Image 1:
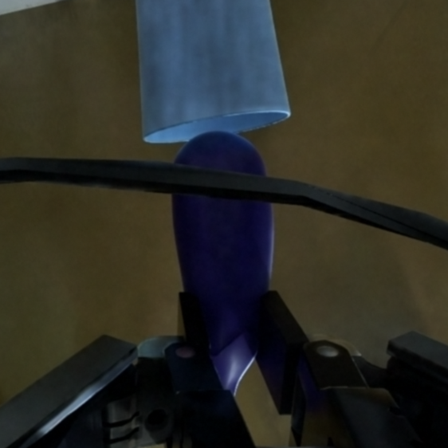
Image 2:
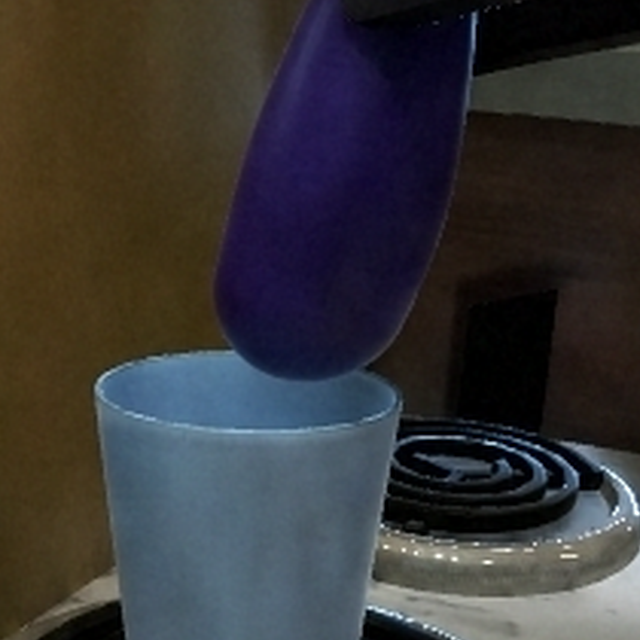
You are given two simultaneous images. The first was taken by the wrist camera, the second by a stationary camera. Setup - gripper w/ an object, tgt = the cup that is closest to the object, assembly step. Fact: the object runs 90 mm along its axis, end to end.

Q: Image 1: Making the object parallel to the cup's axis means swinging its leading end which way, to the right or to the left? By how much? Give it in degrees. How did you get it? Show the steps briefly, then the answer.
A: Leading end at (213, 132)
50 mm back along its center line: (225, 286)
If it were straight, that would be at (230, 284)
The difference has a component of 4.4 px to the left
At about 3.12 px/mm, that's 4.4 / 3.12 = 1.4 mm
Its rear end leans asin(1.4 / 50) = 2° that way, so its leading end points to the right
Final answer: 2 degrees left
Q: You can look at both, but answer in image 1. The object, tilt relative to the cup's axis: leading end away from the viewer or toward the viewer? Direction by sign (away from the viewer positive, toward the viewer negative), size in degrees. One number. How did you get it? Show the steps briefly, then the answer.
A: If it were straight, the object would be seen about 83° from end-on
It's seen about 71° from end-on
Its rear end leans 83 - 71 = 12° toward the viewer, so its leading end points away from the viewer
Final answer: 12
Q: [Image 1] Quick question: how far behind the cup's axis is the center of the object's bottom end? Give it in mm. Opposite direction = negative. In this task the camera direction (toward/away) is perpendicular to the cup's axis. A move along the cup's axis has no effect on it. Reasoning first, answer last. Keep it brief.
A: Image 1: leading end at (213, 132), cup at (214, 128)
Image 2: leading end at (285, 376), cup at (249, 385)
Let g be the gap along the axis, d the offset away from image 1's camera, and s the offset to the right in image 1
s ≈ -0.7 mm
In image 1 it looks 1.3 mm out along the axis: 0.99 g + 0.13 d = 1.3
In image 2 it looks 5.4 mm across the axis (right is positive): -0.89 d - 0.45 s = 5.4
Solving: g = 2.1 mm, d = -5.7 mm
Final answer: -5.7
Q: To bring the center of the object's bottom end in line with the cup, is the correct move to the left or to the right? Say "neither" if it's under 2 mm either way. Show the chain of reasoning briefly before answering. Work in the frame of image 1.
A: Leading end at (213, 132), cup at (214, 128)
Gap along the axis ≈ 2.0 mm
Pushed straight in, it lands at (212, 126)
Its miss has a component of 2.2 px to the left
Scale that way ≈ 3.11 px/mm
Offset = 2.2 / 3.11 = 0.7 mm
Final answer: neither
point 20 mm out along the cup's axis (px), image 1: (221, 188)
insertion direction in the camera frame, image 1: [-0.14, -0.98, -0.13]
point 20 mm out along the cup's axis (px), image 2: (255, 257)
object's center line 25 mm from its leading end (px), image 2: (327, 220)
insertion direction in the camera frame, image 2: [-0.08, 0.96, 0.28]
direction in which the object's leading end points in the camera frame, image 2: [-0.28, 0.91, 0.31]
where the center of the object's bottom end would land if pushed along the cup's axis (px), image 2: (284, 389)
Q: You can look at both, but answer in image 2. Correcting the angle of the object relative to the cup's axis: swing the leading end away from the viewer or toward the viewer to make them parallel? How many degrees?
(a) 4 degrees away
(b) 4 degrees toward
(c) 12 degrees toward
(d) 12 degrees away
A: b
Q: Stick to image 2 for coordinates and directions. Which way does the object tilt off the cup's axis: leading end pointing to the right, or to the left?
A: left
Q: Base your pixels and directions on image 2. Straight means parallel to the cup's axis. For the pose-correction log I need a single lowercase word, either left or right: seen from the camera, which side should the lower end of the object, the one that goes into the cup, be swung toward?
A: right
